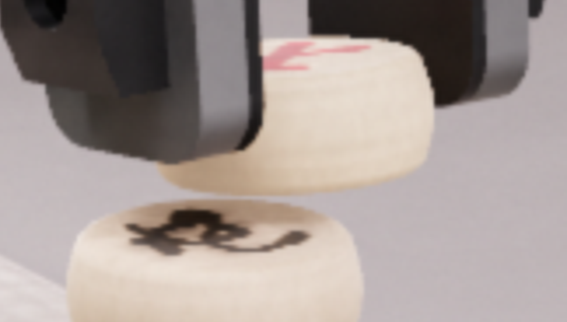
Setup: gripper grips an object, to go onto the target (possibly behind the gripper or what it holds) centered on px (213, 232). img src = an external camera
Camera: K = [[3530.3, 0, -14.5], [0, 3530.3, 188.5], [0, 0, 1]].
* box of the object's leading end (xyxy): [157, 145, 429, 199]

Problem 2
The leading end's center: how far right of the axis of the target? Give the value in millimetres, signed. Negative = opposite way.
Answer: 6.8

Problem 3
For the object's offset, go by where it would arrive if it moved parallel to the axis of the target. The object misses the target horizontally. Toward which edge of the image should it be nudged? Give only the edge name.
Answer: left
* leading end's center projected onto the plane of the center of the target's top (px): (292, 191)
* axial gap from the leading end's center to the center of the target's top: 1.8 mm
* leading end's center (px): (292, 171)

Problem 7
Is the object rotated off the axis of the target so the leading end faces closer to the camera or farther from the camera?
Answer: closer

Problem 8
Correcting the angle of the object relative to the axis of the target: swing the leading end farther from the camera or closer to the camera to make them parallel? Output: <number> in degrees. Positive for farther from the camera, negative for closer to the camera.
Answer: 4

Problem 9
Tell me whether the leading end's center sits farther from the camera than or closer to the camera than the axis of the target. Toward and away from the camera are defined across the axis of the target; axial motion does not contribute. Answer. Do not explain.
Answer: farther

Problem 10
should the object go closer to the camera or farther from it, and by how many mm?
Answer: closer to the camera, 12.3 mm

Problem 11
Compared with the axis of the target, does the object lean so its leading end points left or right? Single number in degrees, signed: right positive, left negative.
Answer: 3
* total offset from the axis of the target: 14.0 mm
